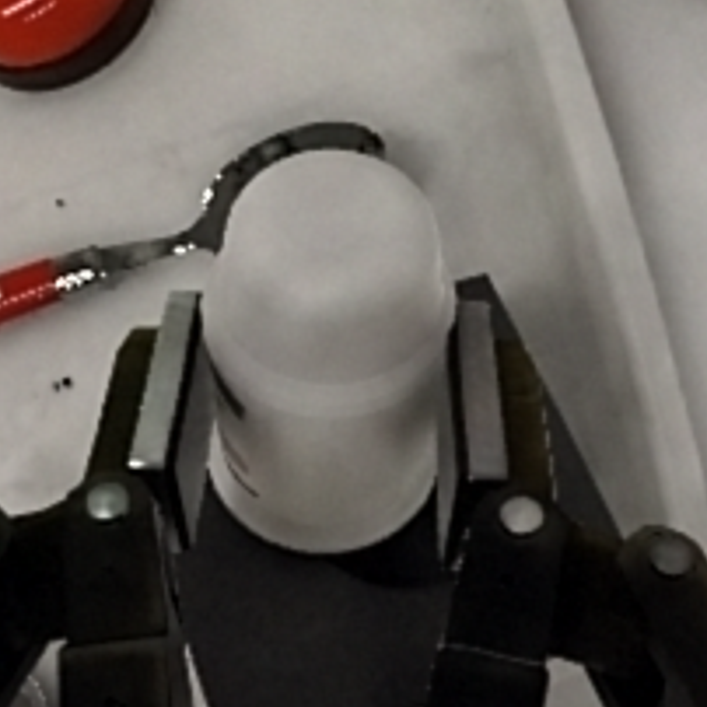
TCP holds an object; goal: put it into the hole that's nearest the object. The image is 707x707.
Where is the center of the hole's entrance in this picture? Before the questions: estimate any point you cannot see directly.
(404, 475)
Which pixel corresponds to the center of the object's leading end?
(323, 441)
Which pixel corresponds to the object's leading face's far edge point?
(336, 342)
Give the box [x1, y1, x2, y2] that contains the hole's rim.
[286, 372, 521, 587]
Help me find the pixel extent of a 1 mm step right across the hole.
5.1
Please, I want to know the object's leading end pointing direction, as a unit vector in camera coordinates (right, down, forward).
[-0.05, 0.45, 0.89]
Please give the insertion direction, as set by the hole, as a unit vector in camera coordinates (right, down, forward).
[-0.04, 0.45, 0.89]
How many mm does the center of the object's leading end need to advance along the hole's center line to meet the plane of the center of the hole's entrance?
2.5 mm
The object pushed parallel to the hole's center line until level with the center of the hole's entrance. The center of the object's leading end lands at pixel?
(323, 447)
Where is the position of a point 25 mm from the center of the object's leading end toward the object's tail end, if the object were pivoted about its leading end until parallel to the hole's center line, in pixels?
(324, 379)
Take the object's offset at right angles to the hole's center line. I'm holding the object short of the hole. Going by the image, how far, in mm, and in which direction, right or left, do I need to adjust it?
16.5 mm, right
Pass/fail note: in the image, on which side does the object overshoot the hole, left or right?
Left
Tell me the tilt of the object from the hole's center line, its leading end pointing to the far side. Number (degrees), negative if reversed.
-1
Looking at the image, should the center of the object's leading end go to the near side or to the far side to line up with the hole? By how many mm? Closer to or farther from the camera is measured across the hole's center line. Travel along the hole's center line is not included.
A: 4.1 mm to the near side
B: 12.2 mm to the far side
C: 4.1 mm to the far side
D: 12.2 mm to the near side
A
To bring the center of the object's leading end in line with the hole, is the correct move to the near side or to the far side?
near side
